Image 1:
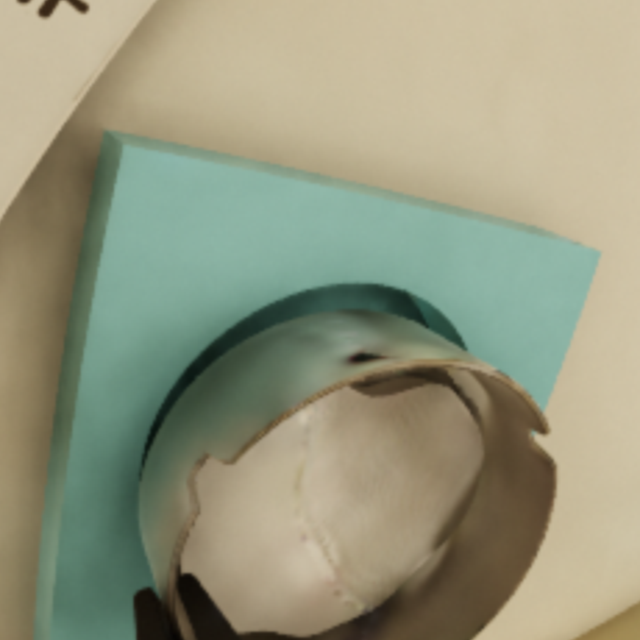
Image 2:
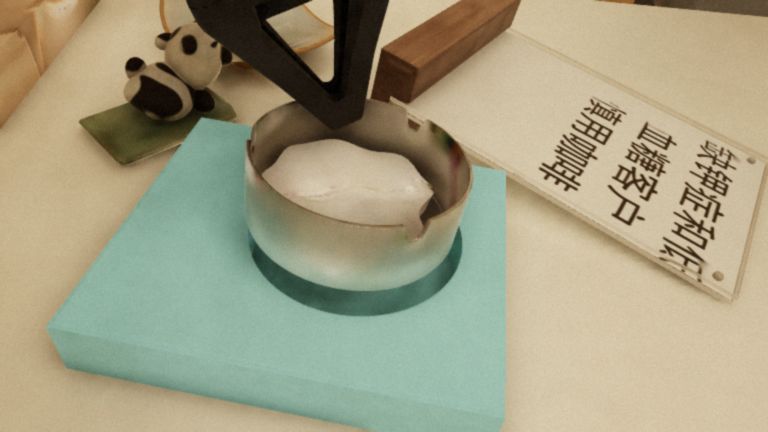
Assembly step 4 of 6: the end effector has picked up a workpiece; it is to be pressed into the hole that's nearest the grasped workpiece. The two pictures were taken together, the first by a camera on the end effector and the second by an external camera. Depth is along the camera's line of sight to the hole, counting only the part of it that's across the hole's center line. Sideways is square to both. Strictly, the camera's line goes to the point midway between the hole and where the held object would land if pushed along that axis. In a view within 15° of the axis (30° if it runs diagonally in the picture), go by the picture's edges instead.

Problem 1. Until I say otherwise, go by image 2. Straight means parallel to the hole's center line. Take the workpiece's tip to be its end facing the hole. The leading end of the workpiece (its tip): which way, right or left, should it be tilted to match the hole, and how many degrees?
Right, 4°

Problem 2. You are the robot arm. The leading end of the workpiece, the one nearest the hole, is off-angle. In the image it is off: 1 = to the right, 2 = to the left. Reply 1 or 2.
2

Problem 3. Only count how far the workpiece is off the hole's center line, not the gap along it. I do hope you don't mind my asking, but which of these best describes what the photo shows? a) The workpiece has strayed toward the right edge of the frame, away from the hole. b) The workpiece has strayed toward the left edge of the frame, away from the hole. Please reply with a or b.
b

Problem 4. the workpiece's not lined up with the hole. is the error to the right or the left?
to the left

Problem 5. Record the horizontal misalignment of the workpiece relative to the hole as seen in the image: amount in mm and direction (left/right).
2.8 mm left

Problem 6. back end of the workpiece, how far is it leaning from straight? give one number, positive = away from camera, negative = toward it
+3°

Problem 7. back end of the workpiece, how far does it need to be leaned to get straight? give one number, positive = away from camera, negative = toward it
-3°

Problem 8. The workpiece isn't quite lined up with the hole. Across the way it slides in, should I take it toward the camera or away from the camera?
toward

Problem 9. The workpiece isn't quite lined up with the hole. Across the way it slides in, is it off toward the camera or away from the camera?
away
